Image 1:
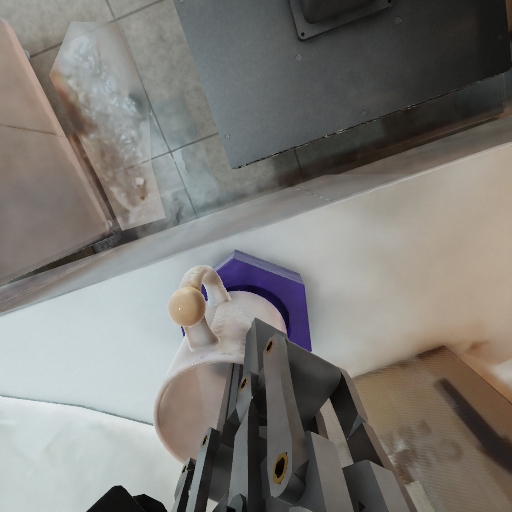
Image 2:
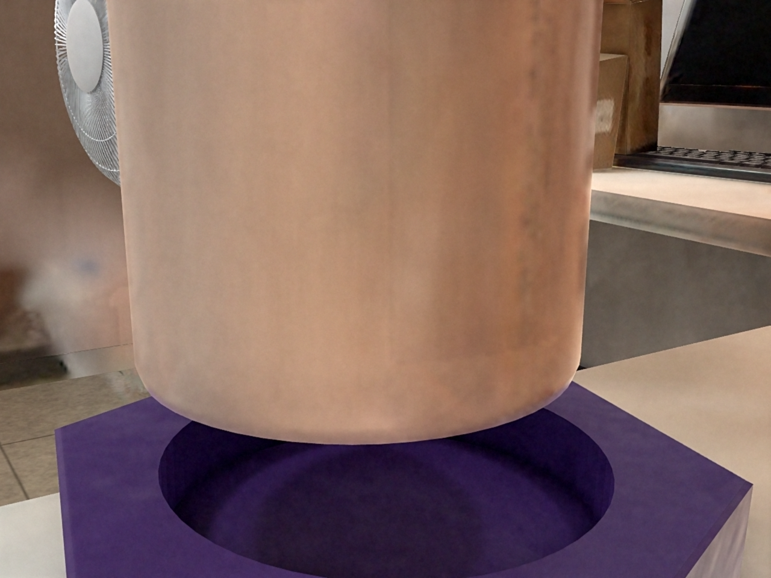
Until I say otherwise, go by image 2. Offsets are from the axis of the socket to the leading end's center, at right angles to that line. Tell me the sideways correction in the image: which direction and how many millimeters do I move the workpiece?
Right, 6 mm

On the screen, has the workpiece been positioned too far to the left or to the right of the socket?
It has been positioned too far to the left.

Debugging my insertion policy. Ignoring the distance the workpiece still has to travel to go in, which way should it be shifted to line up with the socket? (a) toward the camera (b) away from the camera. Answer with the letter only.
a

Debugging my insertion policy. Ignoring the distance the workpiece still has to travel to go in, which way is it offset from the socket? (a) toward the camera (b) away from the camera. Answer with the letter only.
b

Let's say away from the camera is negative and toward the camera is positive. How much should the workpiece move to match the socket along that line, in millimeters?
+3 mm
